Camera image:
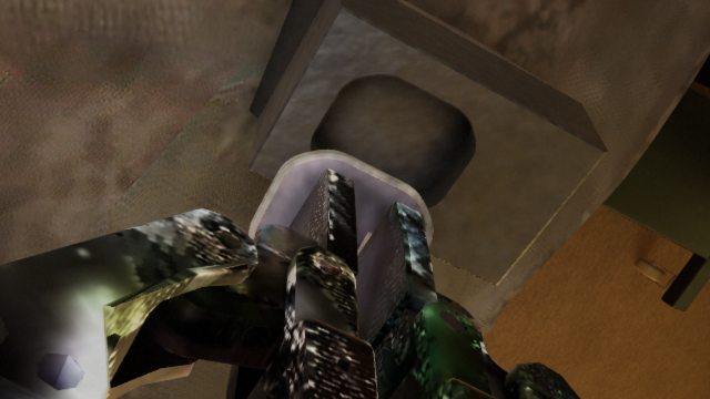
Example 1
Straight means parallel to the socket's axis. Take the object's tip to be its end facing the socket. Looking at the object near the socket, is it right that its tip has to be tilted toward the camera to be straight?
Yes
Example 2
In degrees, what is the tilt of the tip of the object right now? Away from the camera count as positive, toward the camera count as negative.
+12°
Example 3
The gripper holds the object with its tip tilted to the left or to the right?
The tip is tilted to the left.
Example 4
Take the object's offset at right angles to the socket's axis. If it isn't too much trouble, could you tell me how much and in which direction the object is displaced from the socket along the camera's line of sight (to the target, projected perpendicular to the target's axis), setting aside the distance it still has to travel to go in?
1.5 mm away from the camera
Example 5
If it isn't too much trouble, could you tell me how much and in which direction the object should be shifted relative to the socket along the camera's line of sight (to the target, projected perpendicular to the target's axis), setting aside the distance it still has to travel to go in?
1.5 mm toward the camera
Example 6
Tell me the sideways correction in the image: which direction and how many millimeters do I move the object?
Right, 14.1 mm
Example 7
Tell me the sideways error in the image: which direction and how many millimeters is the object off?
Left, 14.1 mm
